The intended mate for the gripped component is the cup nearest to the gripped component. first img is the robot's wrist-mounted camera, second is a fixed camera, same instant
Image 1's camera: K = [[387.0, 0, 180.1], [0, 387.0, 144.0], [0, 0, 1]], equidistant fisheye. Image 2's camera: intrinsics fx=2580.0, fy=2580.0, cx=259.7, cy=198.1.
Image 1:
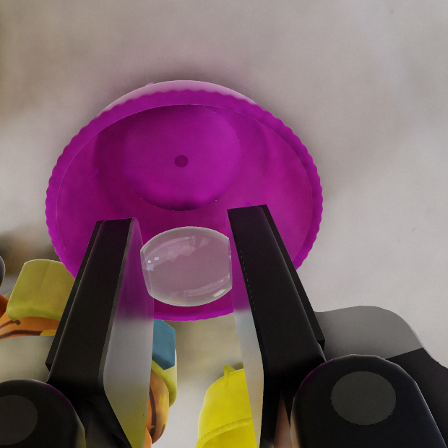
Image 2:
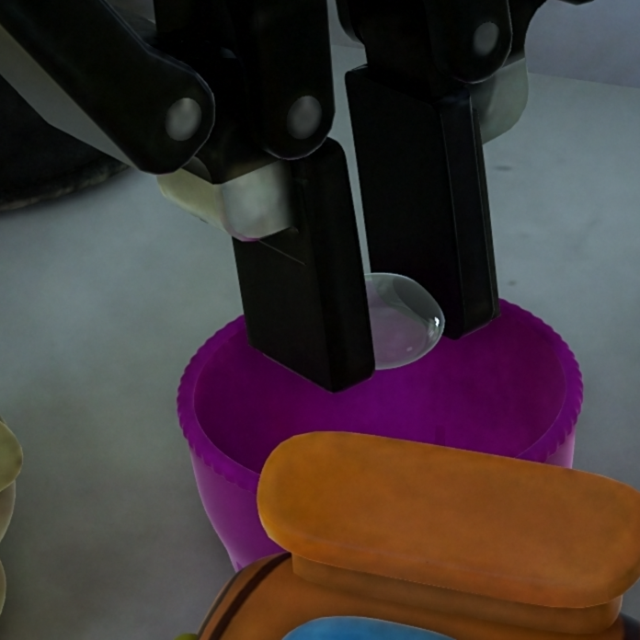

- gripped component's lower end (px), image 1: [188, 258]
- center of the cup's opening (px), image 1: [186, 231]
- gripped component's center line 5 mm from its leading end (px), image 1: [189, 278]
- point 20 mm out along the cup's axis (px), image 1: [191, 302]
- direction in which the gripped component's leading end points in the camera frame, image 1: [-0.02, -0.48, 0.88]
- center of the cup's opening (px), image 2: [378, 382]
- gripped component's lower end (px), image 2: [377, 336]
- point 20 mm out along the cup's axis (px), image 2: [372, 265]
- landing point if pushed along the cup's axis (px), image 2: [380, 383]
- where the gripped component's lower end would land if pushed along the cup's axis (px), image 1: [186, 232]

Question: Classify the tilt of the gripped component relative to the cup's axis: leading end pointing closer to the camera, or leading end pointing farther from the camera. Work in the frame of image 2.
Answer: farther

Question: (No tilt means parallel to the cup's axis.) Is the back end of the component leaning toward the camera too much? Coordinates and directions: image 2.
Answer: Yes

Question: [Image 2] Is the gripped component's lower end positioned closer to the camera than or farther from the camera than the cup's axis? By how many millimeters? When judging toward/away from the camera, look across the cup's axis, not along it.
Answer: closer, 0.3 mm

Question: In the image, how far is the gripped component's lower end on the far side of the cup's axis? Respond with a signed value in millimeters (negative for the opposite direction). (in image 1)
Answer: 0.3
